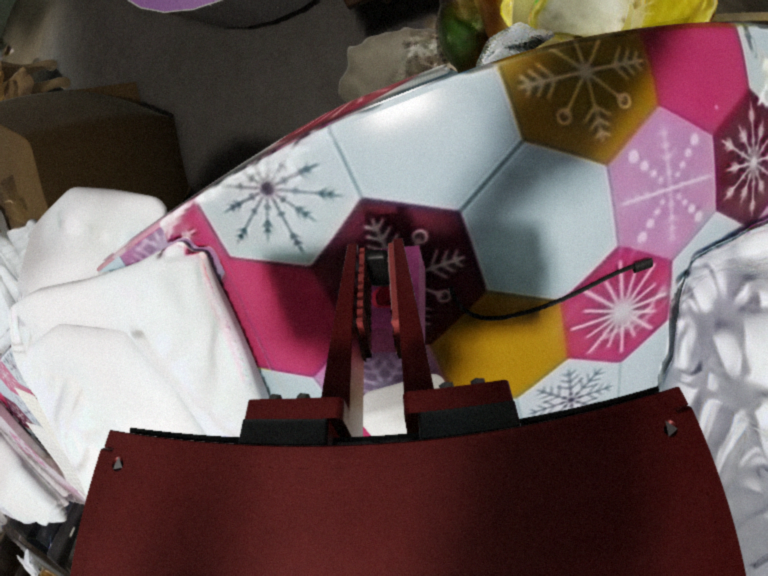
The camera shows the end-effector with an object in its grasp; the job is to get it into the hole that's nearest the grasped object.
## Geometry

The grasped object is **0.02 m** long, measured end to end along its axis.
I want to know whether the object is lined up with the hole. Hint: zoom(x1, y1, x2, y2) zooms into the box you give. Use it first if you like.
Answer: zoom(330, 250, 430, 350)
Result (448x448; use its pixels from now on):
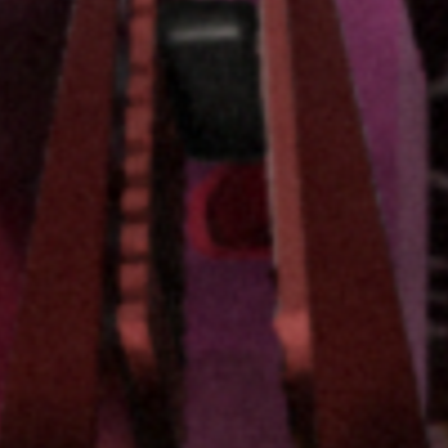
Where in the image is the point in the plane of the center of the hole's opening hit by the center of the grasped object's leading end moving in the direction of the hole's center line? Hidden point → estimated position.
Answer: (254, 208)
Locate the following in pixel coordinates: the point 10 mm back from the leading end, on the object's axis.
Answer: (218, 80)
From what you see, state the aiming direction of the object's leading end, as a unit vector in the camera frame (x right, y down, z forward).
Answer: [0.12, 0.63, 0.77]
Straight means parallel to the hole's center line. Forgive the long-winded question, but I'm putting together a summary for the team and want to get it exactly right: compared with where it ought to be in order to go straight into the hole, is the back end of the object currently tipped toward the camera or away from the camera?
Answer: Away
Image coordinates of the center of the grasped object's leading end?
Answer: (231, 148)
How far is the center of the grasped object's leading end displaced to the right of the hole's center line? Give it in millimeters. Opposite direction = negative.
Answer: -1.9
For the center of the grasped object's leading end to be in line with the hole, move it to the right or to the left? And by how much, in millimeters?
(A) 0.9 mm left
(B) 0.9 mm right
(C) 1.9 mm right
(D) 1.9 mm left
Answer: C
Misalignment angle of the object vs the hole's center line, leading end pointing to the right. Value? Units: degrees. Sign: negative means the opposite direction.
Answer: -7
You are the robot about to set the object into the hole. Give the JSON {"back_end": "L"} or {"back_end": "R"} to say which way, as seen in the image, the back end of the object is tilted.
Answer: {"back_end": "R"}
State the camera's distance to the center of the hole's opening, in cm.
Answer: 16.5 cm
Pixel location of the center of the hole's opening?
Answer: (272, 204)
